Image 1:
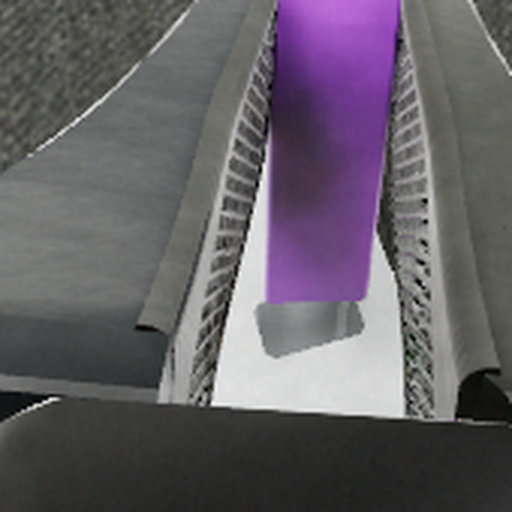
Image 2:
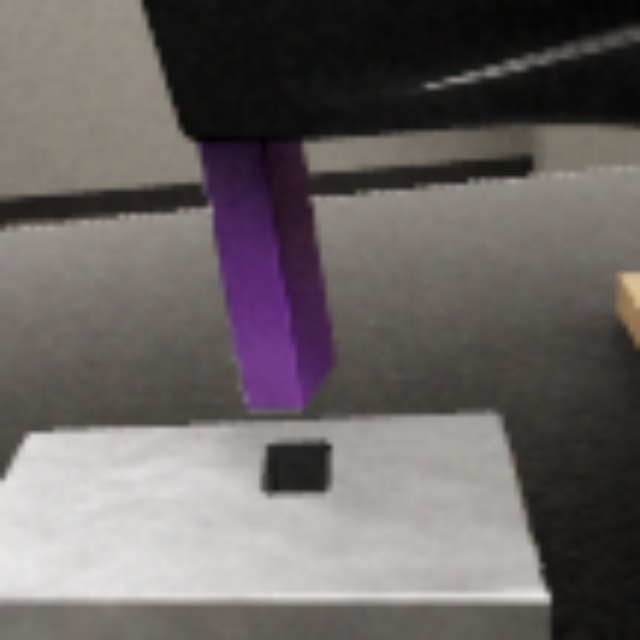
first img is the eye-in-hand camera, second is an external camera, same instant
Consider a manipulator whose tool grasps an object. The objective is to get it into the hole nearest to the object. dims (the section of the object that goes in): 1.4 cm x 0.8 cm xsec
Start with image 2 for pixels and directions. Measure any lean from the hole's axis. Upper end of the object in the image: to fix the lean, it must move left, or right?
right
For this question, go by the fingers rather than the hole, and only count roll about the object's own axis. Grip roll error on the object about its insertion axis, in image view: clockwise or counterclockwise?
counterclockwise
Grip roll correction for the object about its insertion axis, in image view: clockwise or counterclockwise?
clockwise
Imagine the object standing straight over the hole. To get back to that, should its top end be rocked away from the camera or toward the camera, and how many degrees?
Toward the camera, 2 degrees.
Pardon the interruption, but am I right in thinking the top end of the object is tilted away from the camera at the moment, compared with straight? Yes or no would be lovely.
Yes
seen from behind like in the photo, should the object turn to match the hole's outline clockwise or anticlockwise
anticlockwise
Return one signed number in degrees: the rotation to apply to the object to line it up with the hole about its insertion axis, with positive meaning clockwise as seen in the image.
-15
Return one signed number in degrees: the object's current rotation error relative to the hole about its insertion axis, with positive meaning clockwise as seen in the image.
15
